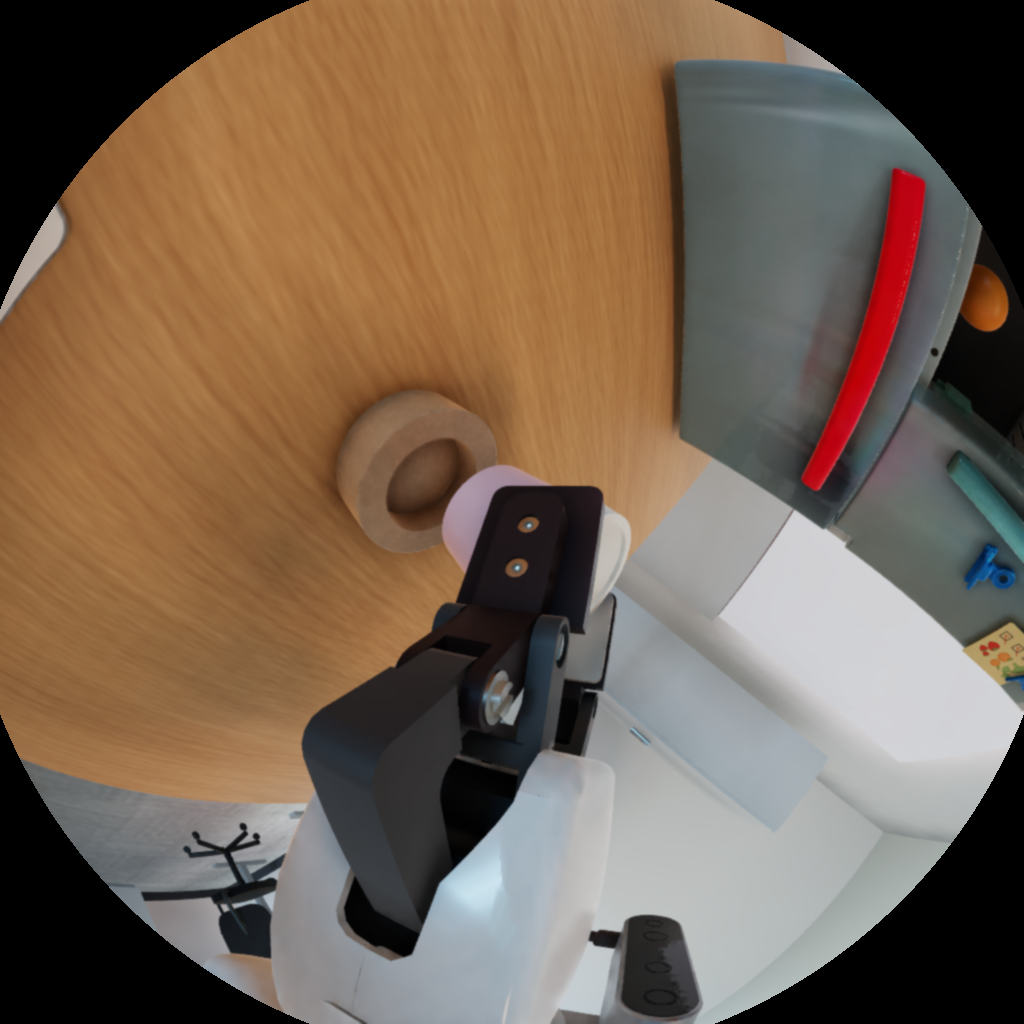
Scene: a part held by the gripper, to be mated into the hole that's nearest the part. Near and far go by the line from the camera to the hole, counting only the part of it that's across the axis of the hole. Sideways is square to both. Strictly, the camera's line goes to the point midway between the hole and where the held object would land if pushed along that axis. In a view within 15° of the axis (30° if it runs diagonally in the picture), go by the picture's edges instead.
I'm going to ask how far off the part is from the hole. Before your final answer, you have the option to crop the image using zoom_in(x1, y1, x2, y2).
zoom_in(310, 370, 530, 590)
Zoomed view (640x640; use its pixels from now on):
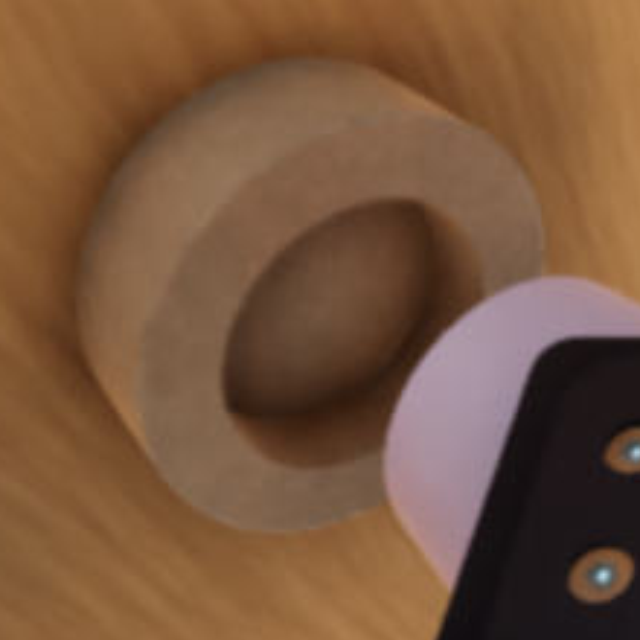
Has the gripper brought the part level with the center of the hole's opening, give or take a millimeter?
No
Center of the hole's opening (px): (360, 339)
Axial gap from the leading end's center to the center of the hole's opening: 32.4 mm
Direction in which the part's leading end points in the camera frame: [-0.61, -0.48, 0.63]
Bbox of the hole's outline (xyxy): [221, 198, 484, 468]
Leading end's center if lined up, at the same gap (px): (482, 452)
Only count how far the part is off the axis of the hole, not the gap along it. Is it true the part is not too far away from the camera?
No
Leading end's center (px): (521, 421)
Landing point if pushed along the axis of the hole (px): (396, 313)
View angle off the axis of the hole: 44.8°
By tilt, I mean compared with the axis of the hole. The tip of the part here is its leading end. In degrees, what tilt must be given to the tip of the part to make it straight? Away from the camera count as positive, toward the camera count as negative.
-5.5°
